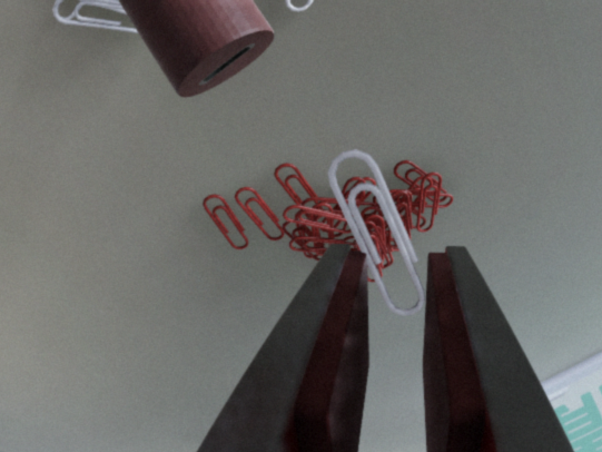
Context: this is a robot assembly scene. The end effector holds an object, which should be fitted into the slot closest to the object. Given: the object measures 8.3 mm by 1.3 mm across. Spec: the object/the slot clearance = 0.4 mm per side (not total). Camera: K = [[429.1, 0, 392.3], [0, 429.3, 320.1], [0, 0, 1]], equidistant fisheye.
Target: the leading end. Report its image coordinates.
(342, 151)
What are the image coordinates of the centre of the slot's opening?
(226, 64)
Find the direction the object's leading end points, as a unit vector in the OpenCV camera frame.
[-0.39, -0.82, -0.42]
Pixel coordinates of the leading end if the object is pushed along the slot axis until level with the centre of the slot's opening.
(267, 35)
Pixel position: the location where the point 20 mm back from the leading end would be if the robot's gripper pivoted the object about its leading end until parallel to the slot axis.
(406, 255)
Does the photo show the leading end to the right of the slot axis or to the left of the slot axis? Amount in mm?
8 mm right
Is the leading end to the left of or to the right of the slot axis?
right
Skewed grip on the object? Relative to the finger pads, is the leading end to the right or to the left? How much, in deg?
23 deg left
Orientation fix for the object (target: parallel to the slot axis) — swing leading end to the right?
no
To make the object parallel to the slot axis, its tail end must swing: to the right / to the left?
right
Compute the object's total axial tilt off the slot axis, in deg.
7
